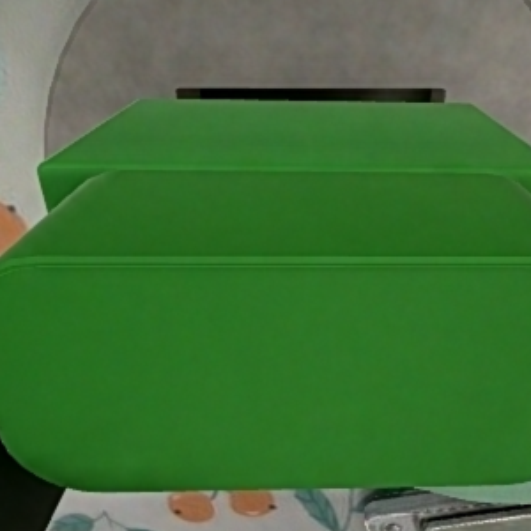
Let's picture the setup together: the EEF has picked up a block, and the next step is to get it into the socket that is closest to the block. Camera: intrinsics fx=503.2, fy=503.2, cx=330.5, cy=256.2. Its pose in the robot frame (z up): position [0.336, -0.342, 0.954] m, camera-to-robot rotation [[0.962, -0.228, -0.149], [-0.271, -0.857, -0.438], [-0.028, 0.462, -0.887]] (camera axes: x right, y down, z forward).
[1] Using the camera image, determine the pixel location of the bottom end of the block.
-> [307, 252]
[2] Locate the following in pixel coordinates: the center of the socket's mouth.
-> [312, 214]
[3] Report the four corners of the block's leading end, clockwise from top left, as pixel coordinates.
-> [135, 97], [475, 103], [435, 366], [177, 368]
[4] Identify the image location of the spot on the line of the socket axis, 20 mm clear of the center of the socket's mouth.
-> [307, 248]
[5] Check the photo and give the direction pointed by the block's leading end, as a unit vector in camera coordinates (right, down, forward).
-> [-0.04, -0.47, 0.88]
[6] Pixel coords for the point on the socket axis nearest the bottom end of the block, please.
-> [304, 267]
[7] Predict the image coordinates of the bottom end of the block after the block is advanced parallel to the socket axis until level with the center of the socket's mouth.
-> [315, 201]
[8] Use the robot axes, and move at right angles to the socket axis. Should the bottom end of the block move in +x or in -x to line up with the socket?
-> -x
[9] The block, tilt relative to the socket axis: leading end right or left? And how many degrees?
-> left, 4°
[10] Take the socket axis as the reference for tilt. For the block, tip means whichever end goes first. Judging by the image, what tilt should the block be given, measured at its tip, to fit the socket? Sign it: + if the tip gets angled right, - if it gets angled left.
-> 4°
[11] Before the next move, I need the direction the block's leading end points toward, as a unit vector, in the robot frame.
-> [-0.06, 0.03, -1.00]
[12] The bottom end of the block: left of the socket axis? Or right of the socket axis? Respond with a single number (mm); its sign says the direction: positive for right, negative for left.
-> 0
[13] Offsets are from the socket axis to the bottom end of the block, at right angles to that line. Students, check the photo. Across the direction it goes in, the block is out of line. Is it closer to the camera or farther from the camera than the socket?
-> Closer
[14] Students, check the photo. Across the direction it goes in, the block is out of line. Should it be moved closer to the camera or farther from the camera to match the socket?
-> Farther
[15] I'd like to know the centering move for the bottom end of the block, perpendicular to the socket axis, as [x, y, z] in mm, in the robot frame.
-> [-1.9, -3.4, 0.0]
